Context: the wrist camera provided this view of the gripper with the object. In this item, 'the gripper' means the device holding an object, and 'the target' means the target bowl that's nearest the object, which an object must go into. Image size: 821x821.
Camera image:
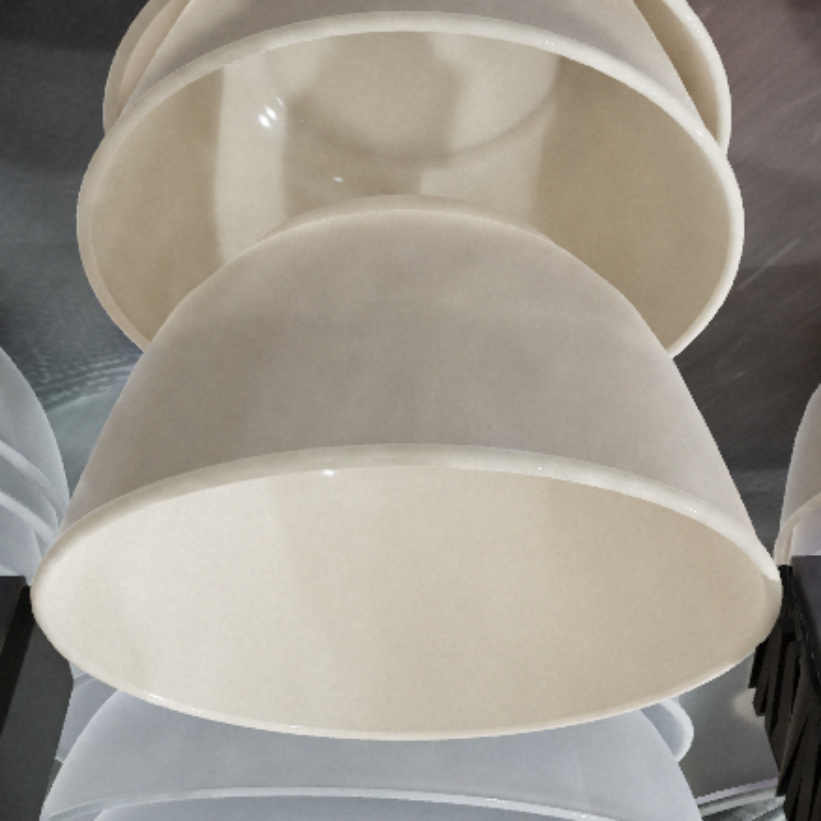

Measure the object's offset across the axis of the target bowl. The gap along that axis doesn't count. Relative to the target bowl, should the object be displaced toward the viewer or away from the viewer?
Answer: Toward the viewer

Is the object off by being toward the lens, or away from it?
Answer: Away from the lens, 5.6 mm.

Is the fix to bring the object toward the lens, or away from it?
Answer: Toward the lens, 5.6 mm.

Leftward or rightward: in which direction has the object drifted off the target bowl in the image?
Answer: Leftward

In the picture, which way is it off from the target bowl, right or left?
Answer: left

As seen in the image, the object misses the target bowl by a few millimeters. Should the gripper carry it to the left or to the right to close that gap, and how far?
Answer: To the right, 0.6 mm
